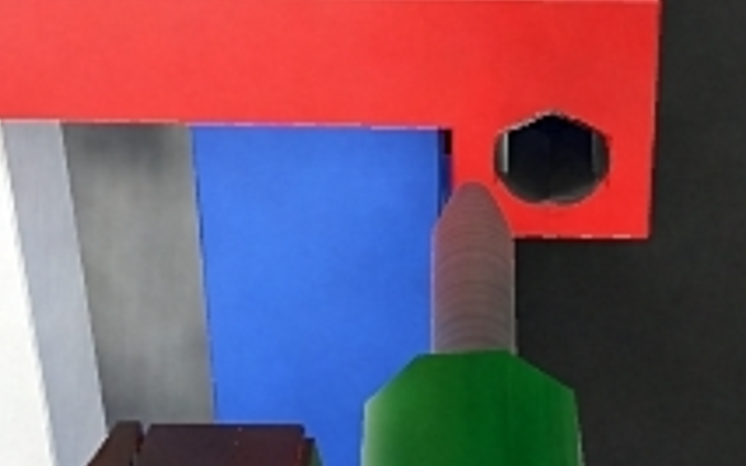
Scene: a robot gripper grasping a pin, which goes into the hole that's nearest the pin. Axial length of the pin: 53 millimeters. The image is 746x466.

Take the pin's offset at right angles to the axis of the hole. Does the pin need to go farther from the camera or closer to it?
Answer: Farther from the camera, by 3 mm.
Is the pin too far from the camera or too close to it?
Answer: Too close to the camera, by 3 mm.
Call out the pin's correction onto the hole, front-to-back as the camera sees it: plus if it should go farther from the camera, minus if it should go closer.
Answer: +3 mm
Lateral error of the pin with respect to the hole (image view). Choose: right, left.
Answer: Left
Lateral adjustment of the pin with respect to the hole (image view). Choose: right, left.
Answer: Right
